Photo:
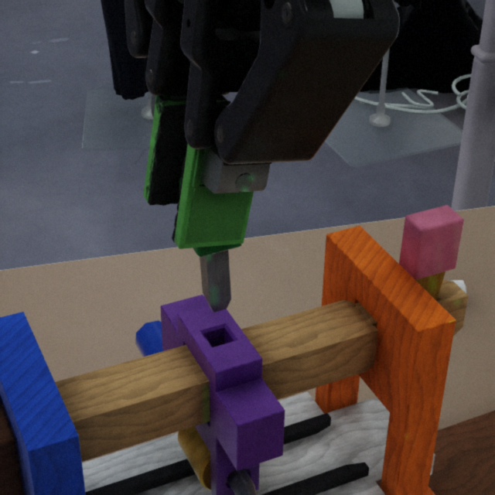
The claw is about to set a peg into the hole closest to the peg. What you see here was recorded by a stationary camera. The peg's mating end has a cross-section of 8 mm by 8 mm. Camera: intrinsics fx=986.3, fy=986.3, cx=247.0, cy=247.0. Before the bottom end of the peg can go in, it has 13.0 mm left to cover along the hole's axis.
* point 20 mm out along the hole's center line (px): [218, 290]
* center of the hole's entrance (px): [218, 335]
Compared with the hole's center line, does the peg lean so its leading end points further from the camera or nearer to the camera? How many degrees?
further, 1°
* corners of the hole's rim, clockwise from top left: [201, 331], [225, 324], [235, 339], [211, 346]
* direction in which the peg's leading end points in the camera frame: [0.04, 0.82, 0.58]
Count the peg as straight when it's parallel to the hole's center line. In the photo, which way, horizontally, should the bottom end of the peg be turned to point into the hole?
Left
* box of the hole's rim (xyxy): [201, 324, 235, 346]
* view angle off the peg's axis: 51°
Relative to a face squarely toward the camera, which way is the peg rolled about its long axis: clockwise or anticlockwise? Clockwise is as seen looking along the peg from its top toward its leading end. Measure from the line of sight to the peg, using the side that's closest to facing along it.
anticlockwise
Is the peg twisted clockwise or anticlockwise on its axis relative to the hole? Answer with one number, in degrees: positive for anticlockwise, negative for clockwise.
-3
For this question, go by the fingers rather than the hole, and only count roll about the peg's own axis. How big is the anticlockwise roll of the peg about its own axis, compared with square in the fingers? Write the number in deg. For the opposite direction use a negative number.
-2
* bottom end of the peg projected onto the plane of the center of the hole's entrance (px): [218, 335]
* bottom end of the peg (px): [217, 306]
